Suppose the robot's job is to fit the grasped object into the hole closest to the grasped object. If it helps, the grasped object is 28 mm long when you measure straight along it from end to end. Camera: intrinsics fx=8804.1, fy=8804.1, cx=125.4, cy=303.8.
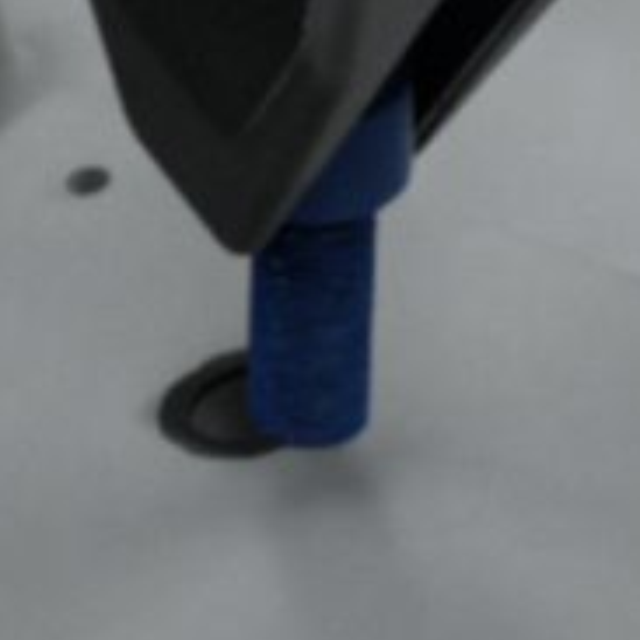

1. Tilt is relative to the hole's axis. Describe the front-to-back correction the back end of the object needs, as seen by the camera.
Leaning away from the camera
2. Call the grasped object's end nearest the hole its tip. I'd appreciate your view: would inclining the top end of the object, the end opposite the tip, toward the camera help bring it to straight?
No
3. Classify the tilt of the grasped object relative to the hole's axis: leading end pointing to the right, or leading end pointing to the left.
left
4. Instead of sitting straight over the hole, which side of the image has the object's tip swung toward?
Left
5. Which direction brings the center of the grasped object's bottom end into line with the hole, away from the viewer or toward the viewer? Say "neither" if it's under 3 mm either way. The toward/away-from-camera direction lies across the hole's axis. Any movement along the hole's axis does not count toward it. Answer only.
away
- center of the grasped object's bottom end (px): (308,412)
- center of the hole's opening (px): (253,401)
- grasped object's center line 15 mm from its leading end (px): (305,233)
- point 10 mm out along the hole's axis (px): (225,281)
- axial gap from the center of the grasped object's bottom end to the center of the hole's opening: 5 mm
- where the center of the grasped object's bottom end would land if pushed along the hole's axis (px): (321,469)
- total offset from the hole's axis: 10 mm
